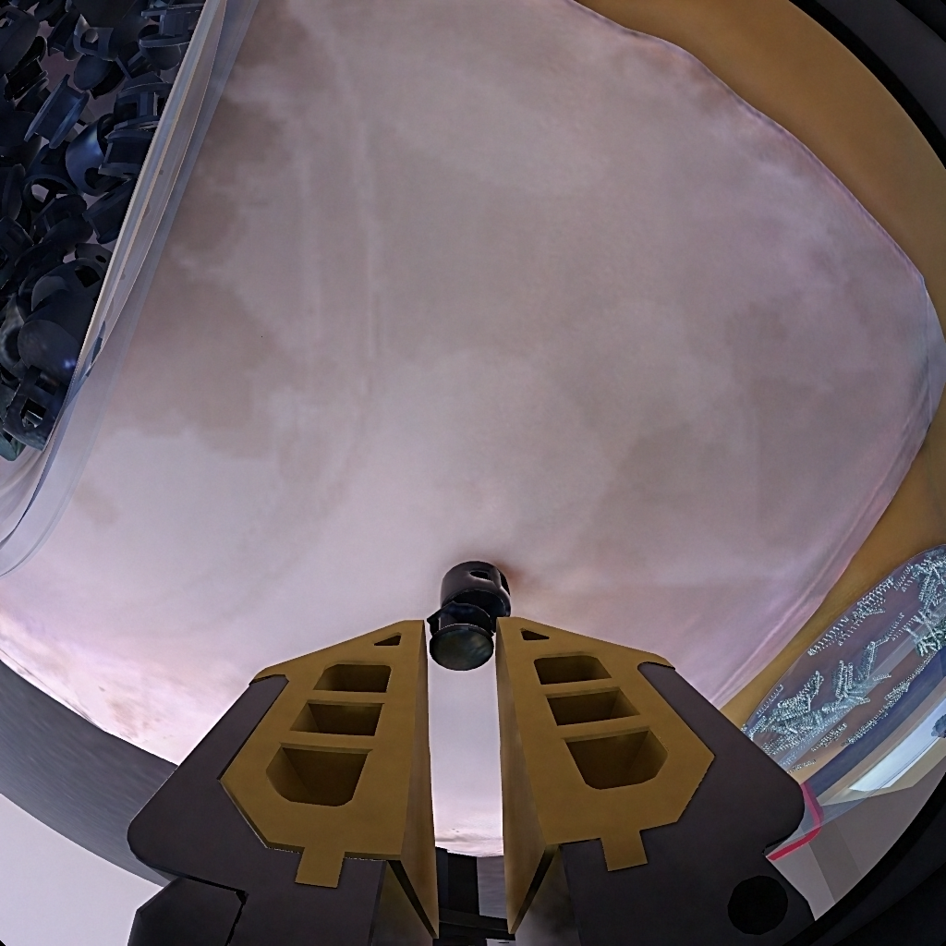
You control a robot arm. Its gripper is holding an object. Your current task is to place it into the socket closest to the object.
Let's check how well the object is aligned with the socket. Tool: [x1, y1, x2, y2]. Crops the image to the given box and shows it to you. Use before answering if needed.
[360, 500, 540, 680]
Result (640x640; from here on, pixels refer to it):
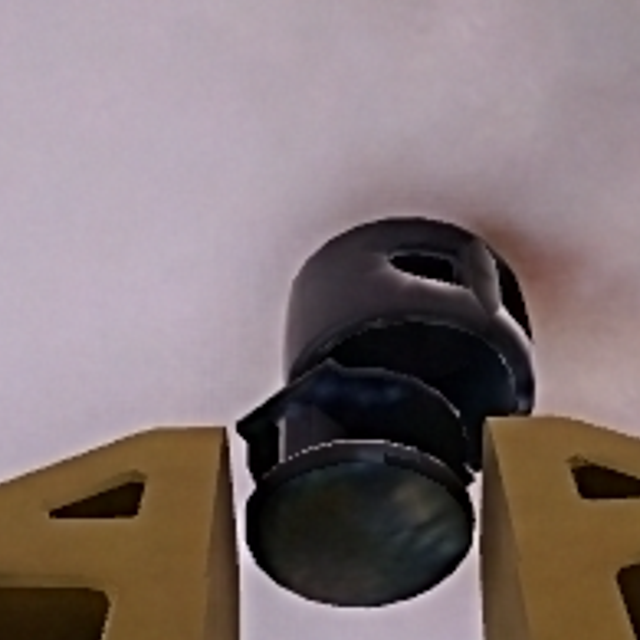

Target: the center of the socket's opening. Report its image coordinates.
(410, 405)

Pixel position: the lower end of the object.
(356, 446)

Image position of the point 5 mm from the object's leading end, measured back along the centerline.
(358, 505)

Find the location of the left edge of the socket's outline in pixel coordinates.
(305, 409)

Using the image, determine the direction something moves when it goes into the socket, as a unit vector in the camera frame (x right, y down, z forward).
[-0.04, -0.40, 0.91]

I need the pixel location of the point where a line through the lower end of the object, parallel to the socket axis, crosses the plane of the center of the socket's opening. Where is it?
(355, 379)

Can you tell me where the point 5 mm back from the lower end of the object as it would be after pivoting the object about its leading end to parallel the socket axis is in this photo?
(358, 504)

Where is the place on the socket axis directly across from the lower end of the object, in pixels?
(415, 472)

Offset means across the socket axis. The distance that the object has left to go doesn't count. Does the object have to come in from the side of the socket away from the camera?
No

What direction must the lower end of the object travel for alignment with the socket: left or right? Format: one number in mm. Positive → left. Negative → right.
-3

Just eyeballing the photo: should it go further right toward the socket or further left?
It should go further right.

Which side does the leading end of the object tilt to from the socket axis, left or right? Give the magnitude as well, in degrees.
0°
